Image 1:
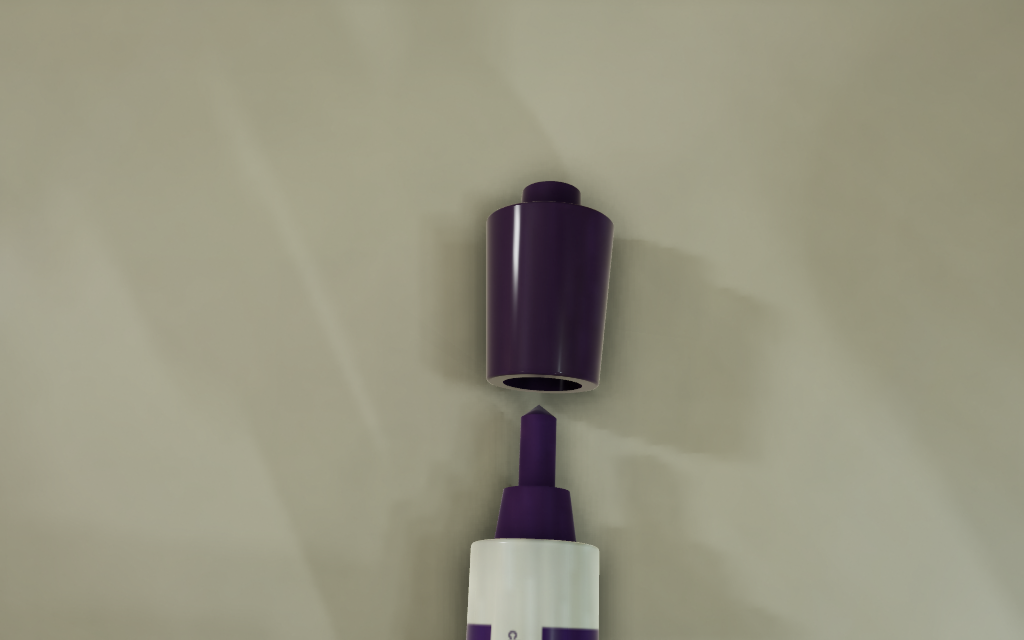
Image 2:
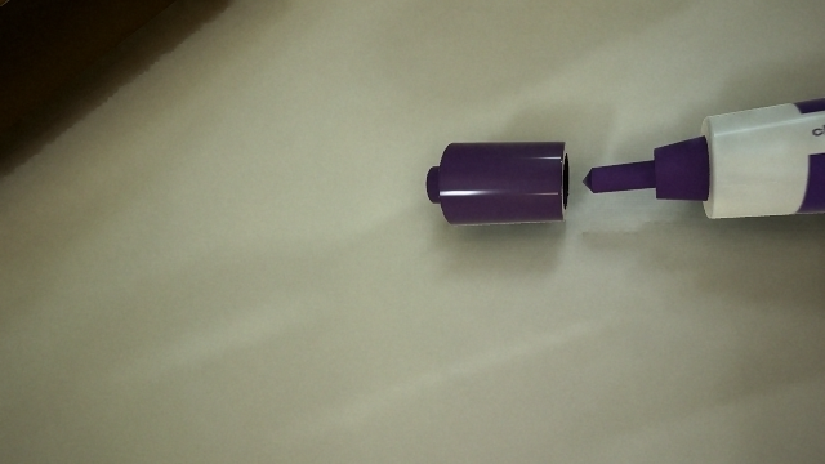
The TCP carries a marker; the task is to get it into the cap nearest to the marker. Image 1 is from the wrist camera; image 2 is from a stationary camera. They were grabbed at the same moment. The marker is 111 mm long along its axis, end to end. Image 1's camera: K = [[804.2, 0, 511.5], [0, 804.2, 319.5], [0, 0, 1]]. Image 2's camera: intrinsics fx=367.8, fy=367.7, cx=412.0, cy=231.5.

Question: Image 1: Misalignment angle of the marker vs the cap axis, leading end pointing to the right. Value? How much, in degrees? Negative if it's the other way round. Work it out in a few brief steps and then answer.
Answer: Leading end at (539, 404)
20 mm back along its center line: (534, 552)
If it were straight, that would be at (531, 552)
The difference has a component of 3.0 px to the right
At about 7.54 px/mm, that's 3.0 / 7.54 = 0.4 mm
Its rear end leans asin(0.4 / 20) = 1° that way, so its leading end points to the left
Answer: -1

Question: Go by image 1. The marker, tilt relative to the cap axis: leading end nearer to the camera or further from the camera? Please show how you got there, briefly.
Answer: If it were straight, the marker would be seen about 82° from end-on
It's seen about 75° from end-on
Its rear end leans 82 - 75 = 7° nearer to the camera, so its leading end points further from the camera
Answer: further
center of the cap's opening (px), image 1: (542, 384)
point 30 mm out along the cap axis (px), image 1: (531, 608)
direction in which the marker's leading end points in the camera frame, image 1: [0.04, -0.93, 0.35]
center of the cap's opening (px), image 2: (566, 181)
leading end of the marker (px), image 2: (581, 181)
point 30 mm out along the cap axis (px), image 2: (765, 176)
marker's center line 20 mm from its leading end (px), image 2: (712, 167)
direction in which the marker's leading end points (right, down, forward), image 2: [-0.84, 0.04, 0.54]
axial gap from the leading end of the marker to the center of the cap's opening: 2.9 mm
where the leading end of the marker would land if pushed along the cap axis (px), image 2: (565, 182)
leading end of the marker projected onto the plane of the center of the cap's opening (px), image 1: (540, 384)
